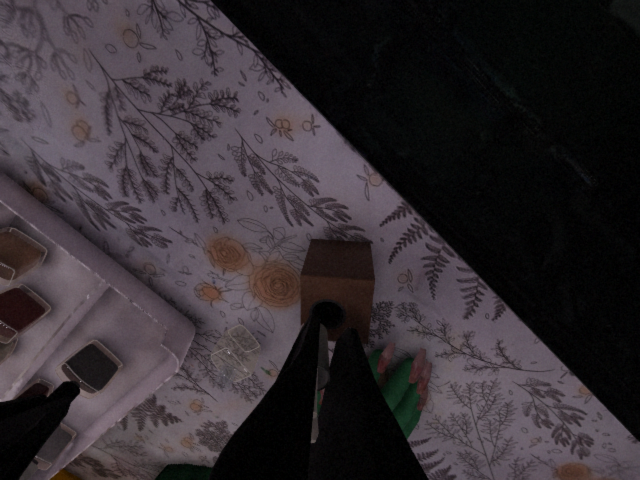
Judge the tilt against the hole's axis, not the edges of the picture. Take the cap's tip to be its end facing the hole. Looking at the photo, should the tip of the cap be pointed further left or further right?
It should be pointed further right.

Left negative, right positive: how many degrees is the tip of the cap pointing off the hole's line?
-7°

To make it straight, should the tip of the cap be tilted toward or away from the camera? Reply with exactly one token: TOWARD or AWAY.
TOWARD

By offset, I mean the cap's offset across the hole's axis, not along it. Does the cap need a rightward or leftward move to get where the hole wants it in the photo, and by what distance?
Rightward, 7 mm
